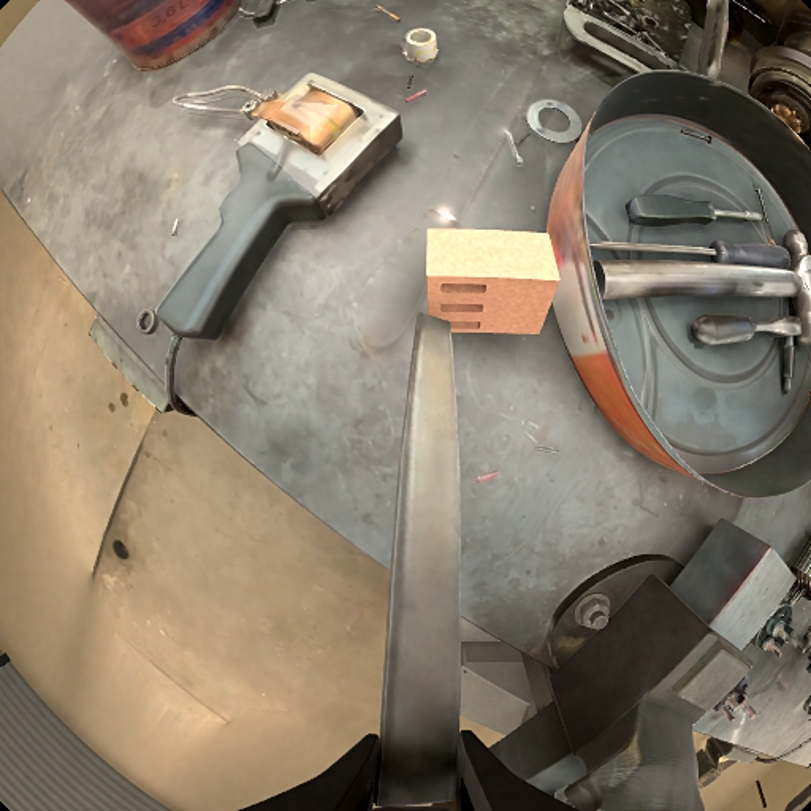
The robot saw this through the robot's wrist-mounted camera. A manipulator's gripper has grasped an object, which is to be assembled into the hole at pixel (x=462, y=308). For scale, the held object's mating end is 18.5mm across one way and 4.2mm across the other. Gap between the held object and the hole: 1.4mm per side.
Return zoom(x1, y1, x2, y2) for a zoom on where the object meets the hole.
zoom(340, 270, 520, 450)
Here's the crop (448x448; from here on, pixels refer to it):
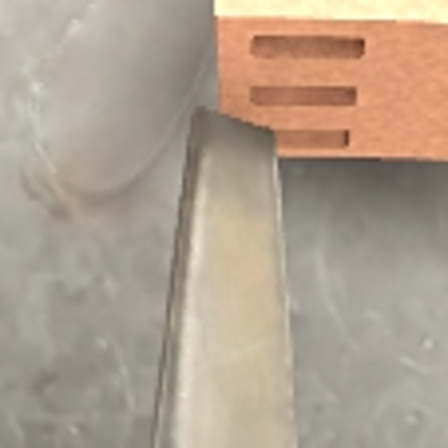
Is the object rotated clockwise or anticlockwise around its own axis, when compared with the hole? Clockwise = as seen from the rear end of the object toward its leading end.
Clockwise
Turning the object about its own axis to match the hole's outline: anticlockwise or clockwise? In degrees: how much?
21° anticlockwise
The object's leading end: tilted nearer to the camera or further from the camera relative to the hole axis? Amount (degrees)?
15° further
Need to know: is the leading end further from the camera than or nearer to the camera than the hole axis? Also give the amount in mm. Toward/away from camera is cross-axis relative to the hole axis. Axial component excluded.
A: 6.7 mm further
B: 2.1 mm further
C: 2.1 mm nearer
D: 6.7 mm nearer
C
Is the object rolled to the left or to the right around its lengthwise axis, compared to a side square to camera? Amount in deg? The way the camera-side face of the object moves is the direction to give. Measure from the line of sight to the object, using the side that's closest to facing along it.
20° right
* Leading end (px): (232, 124)
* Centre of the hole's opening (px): (303, 96)
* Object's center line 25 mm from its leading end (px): (230, 212)
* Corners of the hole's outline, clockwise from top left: (251, 85), (358, 87), (354, 107), (251, 105)
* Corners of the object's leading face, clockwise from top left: (195, 105), (275, 130), (268, 143), (189, 119)
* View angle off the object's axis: 39°
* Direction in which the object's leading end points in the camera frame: [0.06, -0.78, 0.62]
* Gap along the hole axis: 8.6 mm
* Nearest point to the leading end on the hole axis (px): (305, 130)
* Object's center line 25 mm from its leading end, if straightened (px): (231, 234)
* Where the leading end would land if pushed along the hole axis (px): (233, 90)
